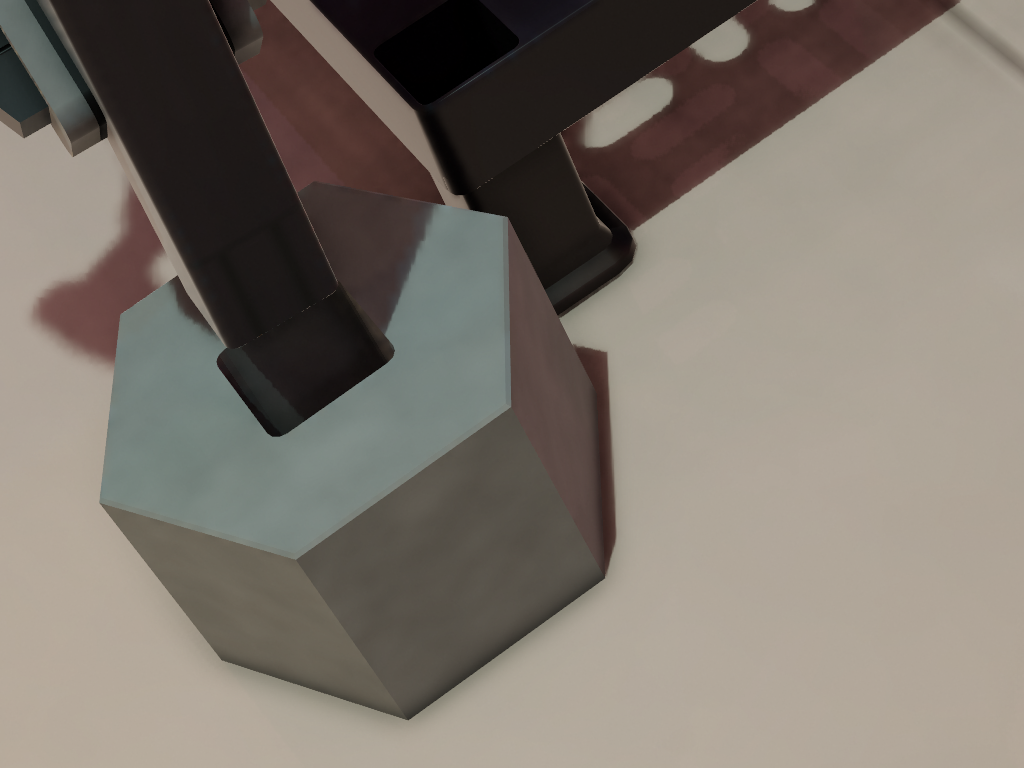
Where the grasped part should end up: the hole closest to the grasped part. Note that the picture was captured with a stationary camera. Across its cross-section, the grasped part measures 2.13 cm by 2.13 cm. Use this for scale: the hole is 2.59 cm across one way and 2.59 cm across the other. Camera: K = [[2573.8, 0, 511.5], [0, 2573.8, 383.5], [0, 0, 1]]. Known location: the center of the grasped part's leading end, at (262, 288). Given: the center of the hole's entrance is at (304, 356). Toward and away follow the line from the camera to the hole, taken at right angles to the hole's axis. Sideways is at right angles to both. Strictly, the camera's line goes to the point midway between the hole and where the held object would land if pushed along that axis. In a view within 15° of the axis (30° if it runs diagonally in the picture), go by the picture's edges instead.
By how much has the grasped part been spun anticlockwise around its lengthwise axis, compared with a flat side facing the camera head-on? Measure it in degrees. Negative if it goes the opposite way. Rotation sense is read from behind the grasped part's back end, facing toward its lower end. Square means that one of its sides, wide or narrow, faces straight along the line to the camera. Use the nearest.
7
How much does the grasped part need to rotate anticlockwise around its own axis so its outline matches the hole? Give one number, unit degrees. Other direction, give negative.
1
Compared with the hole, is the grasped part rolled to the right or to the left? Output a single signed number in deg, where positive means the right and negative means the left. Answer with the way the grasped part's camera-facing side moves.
-1
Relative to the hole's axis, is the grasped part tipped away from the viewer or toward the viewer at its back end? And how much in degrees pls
3 degrees away
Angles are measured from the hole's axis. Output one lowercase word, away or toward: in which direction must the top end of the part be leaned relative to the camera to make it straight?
toward
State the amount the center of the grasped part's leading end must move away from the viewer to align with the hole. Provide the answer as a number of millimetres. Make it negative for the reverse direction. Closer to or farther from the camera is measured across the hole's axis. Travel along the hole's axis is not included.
0
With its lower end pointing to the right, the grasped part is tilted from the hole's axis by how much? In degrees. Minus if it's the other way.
-5
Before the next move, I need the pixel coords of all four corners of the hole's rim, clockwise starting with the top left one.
(211, 358), (333, 273), (400, 353), (274, 442)
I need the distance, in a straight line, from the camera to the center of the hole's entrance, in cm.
44.2 cm
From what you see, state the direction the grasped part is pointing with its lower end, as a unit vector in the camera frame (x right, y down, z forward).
[0.28, 0.68, 0.67]
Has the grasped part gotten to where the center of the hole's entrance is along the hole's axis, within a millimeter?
no
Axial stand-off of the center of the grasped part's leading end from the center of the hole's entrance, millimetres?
18 mm
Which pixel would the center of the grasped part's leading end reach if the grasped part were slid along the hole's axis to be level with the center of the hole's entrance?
(304, 356)
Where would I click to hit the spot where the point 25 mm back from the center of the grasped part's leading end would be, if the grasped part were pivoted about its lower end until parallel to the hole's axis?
(199, 189)
